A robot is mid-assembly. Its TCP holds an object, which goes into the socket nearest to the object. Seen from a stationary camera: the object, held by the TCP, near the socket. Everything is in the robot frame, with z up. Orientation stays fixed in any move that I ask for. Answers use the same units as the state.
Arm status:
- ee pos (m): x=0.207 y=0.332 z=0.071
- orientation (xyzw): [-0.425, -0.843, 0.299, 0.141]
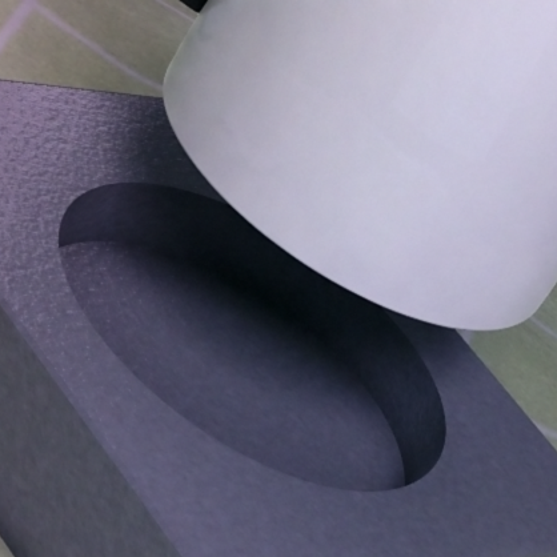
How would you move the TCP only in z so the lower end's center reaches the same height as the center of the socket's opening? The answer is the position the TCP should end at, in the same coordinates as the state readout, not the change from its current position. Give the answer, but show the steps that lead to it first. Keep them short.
Now at x=0.207 y=0.332 z=0.071
Move by x=0.000 y=0.000 z=-0.026
x: 0.207 + 0.000 = 0.207
y: 0.332 + 0.000 = 0.332
z: 0.071 - 0.026 = 0.045
Answer: x=0.207 y=0.332 z=0.045
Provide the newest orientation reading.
[-0.425, -0.843, 0.299, 0.141]
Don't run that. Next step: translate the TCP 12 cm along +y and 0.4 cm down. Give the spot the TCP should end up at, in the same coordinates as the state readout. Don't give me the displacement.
x=0.207 y=0.452 z=0.067
